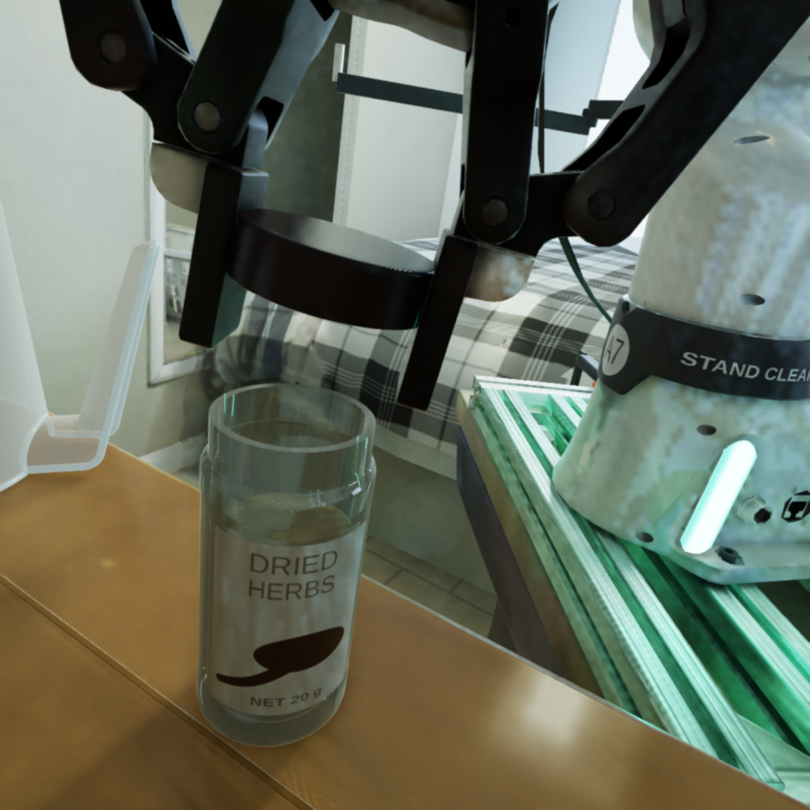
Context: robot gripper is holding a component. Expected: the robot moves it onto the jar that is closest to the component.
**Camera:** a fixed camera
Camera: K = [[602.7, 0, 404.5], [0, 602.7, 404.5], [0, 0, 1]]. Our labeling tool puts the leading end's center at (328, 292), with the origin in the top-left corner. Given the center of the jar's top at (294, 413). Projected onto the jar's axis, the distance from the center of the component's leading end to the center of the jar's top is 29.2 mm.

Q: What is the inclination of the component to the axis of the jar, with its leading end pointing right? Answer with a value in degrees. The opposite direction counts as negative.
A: -8

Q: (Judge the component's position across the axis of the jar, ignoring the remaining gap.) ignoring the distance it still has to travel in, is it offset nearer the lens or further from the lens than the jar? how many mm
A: further from the lens, 1 mm

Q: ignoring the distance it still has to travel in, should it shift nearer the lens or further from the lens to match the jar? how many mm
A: nearer the lens, 1 mm

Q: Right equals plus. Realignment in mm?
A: -5 mm

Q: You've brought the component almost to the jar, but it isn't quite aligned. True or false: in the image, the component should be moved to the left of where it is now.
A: True

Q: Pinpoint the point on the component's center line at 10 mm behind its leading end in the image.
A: (339, 248)

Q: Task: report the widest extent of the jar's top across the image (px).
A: 168

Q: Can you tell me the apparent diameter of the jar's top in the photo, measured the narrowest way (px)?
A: 68

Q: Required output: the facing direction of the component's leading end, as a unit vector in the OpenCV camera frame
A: [-0.28, 0.89, 0.37]

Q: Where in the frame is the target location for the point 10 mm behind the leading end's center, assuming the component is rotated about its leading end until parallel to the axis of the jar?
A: (333, 246)

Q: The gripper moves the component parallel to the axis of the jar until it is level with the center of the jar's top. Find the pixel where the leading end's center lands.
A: (316, 413)

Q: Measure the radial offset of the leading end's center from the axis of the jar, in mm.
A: 5
